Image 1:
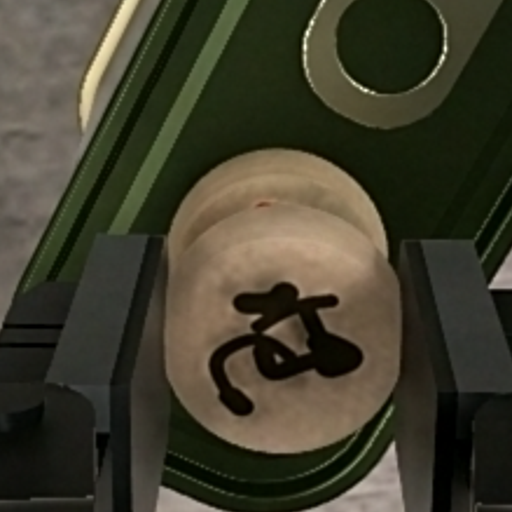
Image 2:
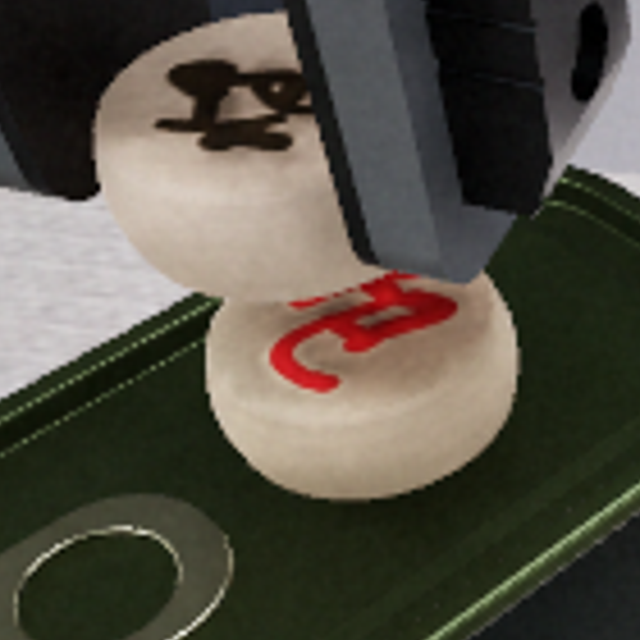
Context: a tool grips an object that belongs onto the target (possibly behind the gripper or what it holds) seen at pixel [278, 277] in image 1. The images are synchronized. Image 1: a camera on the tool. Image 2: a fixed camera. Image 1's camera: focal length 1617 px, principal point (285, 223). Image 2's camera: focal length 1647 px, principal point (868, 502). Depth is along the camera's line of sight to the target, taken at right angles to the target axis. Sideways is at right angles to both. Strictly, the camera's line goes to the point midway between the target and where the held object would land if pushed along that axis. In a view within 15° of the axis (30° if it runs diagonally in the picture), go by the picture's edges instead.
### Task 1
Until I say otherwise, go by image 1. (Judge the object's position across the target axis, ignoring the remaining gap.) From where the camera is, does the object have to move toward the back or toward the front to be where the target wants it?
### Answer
back
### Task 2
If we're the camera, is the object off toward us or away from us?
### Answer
toward us
